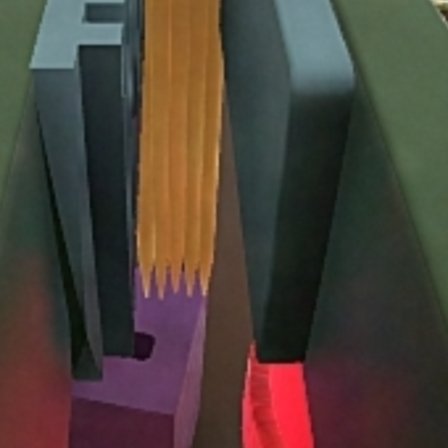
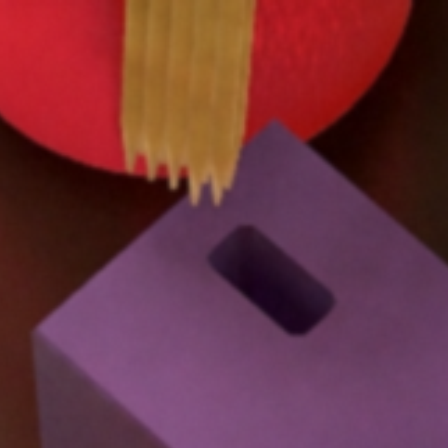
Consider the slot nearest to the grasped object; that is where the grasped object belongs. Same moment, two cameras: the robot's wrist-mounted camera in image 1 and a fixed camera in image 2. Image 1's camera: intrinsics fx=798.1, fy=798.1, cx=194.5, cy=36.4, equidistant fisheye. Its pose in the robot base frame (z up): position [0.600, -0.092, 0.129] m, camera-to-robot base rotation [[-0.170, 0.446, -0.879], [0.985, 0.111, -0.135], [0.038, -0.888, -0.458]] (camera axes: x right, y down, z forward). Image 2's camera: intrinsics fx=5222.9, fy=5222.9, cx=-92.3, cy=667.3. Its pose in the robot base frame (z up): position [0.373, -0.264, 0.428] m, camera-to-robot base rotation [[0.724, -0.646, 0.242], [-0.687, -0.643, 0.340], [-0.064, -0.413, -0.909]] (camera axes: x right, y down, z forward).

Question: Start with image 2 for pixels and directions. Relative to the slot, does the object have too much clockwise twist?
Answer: No.

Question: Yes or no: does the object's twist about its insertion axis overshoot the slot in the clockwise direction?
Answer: No

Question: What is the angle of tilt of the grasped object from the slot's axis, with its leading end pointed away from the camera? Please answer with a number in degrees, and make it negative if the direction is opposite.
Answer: -2.7

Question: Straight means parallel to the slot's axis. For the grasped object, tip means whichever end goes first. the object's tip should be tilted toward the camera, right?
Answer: no

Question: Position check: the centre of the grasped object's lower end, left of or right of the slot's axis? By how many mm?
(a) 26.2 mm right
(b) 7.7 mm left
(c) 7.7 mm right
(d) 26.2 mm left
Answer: b

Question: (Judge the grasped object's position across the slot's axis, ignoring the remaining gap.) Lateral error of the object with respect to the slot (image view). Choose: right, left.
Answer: Left

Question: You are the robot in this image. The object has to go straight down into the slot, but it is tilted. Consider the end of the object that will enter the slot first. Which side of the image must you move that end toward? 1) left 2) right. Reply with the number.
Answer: 2

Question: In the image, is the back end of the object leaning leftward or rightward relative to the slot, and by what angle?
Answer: Rightward, 2.9°

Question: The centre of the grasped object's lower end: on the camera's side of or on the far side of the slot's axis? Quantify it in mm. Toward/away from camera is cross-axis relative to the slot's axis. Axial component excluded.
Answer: 4.0 mm to the far side

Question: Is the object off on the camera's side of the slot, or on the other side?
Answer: the other side
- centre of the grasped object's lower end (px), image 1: [174, 293]
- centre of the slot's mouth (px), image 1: [115, 341]
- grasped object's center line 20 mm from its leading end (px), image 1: [176, 189]
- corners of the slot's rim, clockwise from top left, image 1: [83, 322], [157, 335], [149, 362], [73, 348]
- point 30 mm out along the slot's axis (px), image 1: [109, 184]
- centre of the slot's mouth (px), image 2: [271, 280]
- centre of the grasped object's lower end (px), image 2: [178, 183]
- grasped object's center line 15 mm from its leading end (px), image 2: [184, 83]
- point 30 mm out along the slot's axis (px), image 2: [271, 98]
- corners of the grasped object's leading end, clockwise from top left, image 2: [139, 150], [232, 192], [216, 217], [124, 174]
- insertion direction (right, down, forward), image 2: [0.06, 0.41, 0.91]
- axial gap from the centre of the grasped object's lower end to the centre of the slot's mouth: 9.7 mm
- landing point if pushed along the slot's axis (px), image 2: [180, 240]
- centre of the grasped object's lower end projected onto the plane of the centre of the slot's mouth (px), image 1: [173, 337]

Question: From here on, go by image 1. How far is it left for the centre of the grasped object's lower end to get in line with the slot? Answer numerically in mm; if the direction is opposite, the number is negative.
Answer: 8.6

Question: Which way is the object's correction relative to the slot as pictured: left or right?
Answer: Left

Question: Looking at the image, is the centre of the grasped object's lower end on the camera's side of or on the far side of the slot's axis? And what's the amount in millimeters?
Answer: 0.9 mm to the far side

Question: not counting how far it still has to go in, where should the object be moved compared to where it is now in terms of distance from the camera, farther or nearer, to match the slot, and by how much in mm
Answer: nearer, 0.9 mm
